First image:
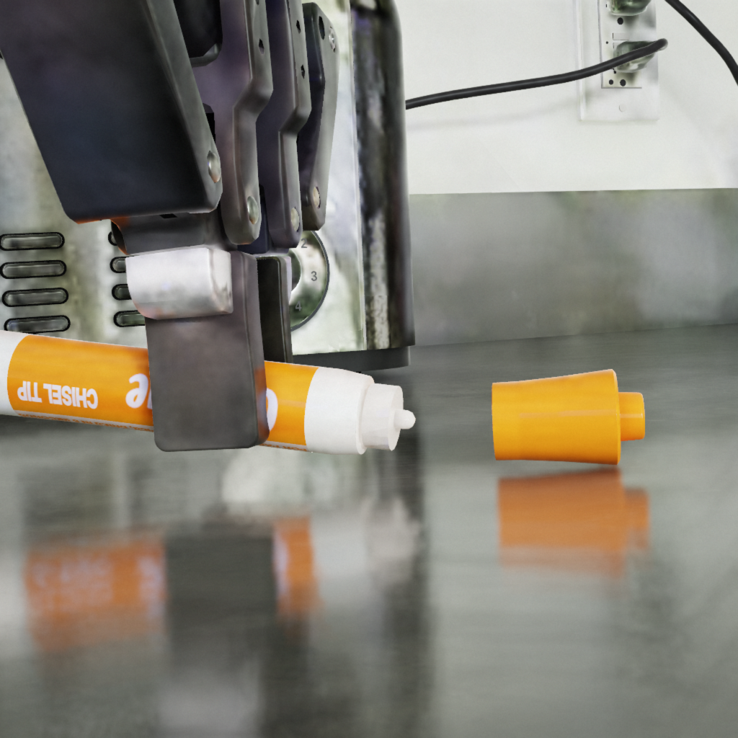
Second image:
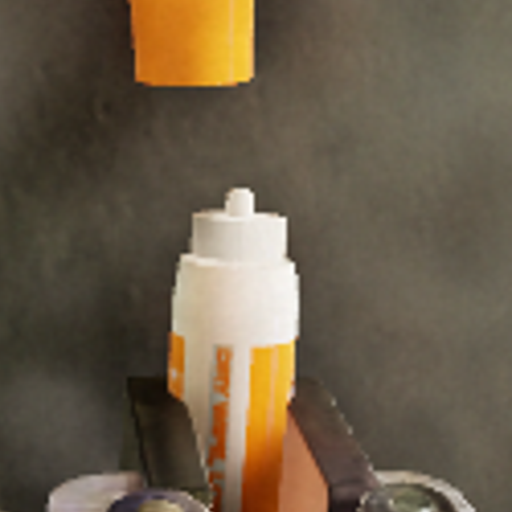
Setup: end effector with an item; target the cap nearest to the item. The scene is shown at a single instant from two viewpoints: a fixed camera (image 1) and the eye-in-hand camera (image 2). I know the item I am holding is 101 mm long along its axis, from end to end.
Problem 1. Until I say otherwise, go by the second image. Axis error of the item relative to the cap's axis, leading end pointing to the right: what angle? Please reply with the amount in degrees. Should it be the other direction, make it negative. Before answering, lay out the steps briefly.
Leading end at [241, 188]
30 mm back along its center line: [228, 403]
If it were straight, that would be at [240, 392]
The difference has a component of 12.0 px to the left
At about 7.05 px/mm, that's 12.0 / 7.05 = 1.7 mm
Its back end leans asin(1.7 / 30) = 3° that way, so its leading end points to the right
=> +3

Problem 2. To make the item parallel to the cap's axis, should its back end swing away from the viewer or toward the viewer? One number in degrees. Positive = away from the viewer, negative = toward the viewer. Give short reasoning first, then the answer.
Leading end at [241, 188]
30 mm back along its center line: [228, 403]
If it were straight, that would be at [240, 392]
The difference has a component of 13.2 px toward the viewer
At about 2.82 px/mm, that's 13.2 / 2.82 = 4.7 mm
Its back end leans asin(4.7 / 30) = 9° that way, so its leading end points away from the viewer
=> +9

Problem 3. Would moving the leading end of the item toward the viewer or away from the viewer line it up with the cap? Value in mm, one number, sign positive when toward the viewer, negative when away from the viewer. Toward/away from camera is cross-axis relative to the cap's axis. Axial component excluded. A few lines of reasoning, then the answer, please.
The second image: leading end at [241, 188], cap at [193, 77]
The first image: leading end at [415, 420], cap at [494, 421]
Let g be the gap along the axis, d the offset away from the second image's camera, and s the offset to the right in the second image
s ≈ 6.2 mm
In the second image it looks 15.0 mm out along the axis: 0.99 g - 0.14 d = 15.0
In the first image it looks -0.7 mm across the axis (down is positive): 1.0 d - 0.05 s = -0.7
Solving: g = 15.1 mm, d = -0.4 mm
=> -0.4
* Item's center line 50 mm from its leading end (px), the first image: [177, 392]
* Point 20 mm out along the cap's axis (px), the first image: [394, 425]
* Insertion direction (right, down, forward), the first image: [0.99, -0.05, -0.16]
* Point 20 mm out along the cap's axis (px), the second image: [196, 222]
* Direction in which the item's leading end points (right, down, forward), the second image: [0.04, -0.99, -0.15]
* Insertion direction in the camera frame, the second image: [-0.04, -0.95, -0.30]
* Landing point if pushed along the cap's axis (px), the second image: [240, 77]
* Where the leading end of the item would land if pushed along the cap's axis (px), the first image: [492, 417]

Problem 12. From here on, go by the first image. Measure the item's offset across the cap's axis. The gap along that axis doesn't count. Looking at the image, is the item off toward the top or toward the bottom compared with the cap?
It's off toward the top of the image.
